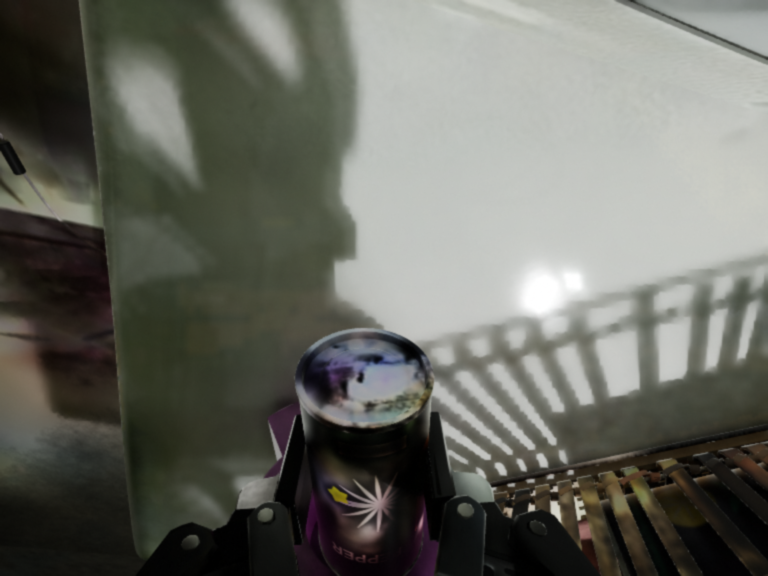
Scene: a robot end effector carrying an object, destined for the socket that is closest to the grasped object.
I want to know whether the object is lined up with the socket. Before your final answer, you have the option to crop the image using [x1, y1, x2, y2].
[220, 286, 510, 576]
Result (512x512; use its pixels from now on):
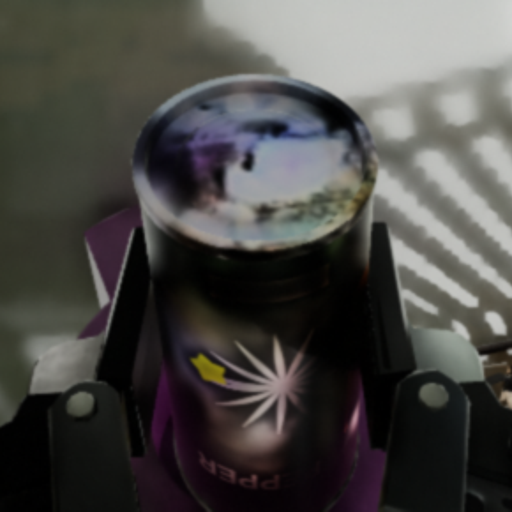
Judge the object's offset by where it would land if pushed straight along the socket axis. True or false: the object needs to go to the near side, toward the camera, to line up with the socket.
False
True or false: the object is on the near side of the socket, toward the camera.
True
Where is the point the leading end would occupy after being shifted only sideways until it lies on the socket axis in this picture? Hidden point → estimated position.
[240, 401]
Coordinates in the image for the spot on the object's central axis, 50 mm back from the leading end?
[259, 292]
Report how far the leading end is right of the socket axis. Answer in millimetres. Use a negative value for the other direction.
6
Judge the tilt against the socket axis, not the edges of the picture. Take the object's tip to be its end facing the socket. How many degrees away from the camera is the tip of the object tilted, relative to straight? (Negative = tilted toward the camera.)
-4°
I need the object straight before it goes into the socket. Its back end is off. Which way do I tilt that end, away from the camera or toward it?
Toward the camera.
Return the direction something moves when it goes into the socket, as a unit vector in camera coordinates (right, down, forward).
[-0.01, 0.79, 0.61]
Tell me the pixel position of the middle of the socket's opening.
[241, 412]
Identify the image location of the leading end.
[266, 431]
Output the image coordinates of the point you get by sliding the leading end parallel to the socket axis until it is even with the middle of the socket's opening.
[266, 442]
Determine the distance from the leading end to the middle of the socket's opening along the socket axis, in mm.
5 mm
